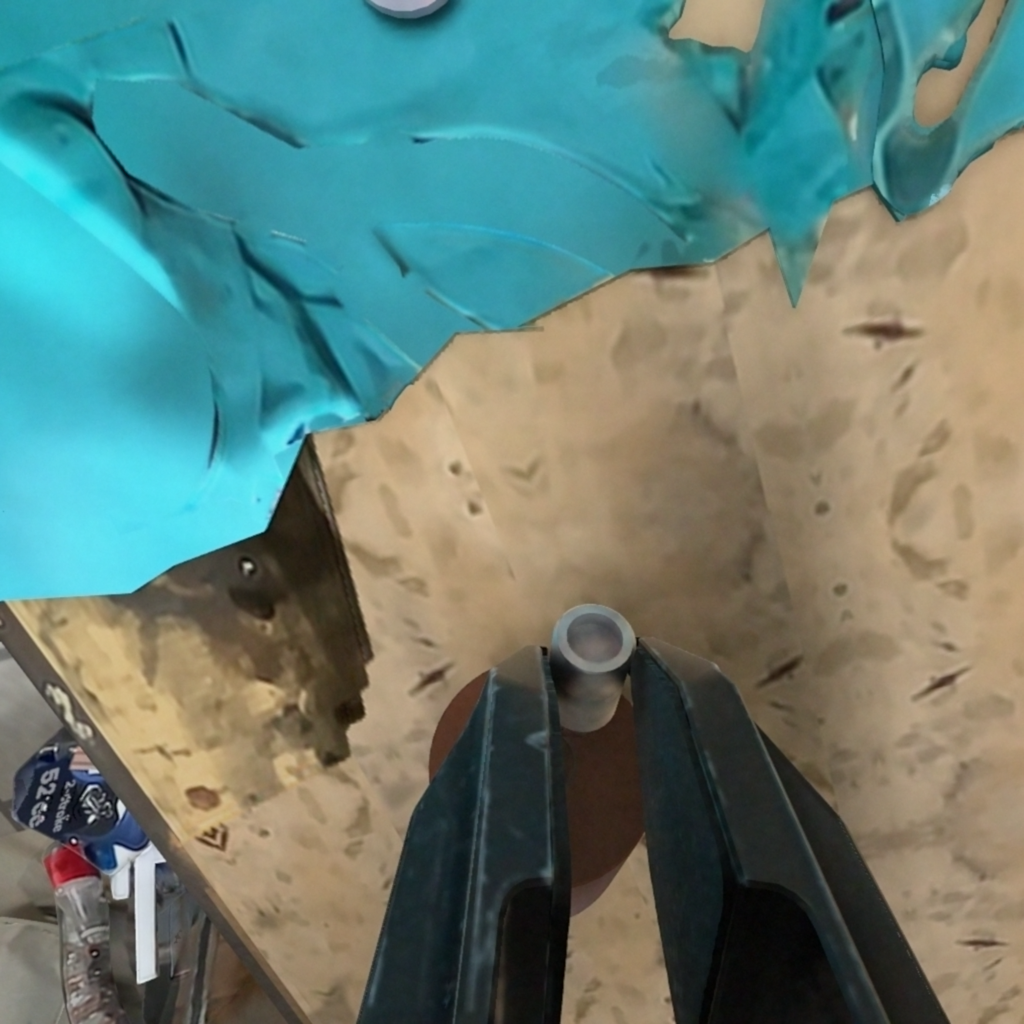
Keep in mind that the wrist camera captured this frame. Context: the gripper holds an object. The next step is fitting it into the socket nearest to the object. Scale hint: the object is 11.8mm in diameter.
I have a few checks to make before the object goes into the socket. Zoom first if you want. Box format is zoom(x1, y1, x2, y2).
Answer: zoom(360, 620, 660, 920)
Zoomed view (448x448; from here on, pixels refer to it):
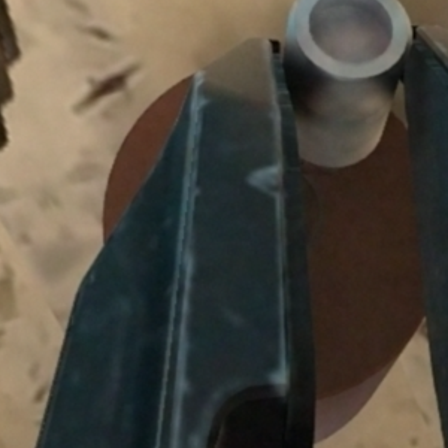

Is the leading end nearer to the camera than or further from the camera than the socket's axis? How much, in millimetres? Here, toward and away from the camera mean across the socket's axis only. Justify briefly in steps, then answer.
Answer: Leading end at (315, 172), socket at (273, 209)
Gap along the axis ≈ 26.8 mm
Pushed straight in, it lands at (296, 245)
Its miss has a component of 28.2 px nearer to the camera
Scale that way ≈ 6.99 px/mm
Offset = 28.2 / 6.99 = 4.0 mm
Answer: Nearer, 4.0 mm

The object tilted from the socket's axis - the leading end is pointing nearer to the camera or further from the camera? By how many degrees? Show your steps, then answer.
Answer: If it were straight, the object would be seen about 22° from end-on
It's seen about 23° from end-on
Its tail end leans 23 - 22 = 1° further from the camera, so its leading end points nearer to the camera
Answer: Nearer, 1°
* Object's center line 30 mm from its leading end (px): (344, 51)
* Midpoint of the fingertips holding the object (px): (335, 43)
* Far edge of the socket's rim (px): (283, 165)
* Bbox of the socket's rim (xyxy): [226, 163, 320, 258]
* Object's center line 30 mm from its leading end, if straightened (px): (346, 55)
